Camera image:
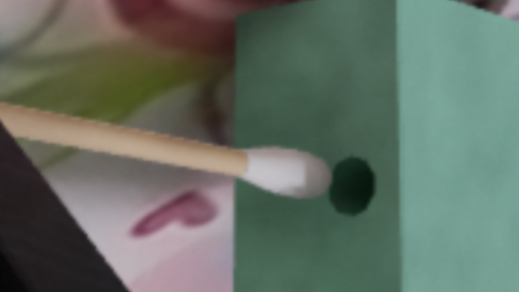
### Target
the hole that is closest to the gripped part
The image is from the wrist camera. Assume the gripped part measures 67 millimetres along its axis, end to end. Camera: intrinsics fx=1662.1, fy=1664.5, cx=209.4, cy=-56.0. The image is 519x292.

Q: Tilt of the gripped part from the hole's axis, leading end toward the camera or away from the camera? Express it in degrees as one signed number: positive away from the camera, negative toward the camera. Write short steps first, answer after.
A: If it were straight, the gripped part would be seen about 39° from end-on
It's seen about 38° from end-on
Its tail end leans 39 - 38 = 1° toward the camera, so its leading end points away from the camera
=> 1

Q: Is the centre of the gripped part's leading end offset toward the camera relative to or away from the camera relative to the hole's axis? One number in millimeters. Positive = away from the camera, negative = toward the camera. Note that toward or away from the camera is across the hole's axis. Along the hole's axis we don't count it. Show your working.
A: Leading end at (326, 179), hole at (351, 186)
Gap along the axis ≈ 0.2 mm
Pushed straight in, it lands at (327, 179)
Its miss has a component of 24.8 px away from the camera
Scale that way ≈ 8.83 px/mm
Offset = 24.8 / 8.83 = 2.8 mm
=> 2.8

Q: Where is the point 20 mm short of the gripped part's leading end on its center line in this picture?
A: (174, 150)

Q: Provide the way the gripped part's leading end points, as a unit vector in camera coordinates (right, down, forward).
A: [0.66, 0.22, 0.72]

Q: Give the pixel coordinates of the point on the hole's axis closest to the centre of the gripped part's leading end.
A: (350, 186)
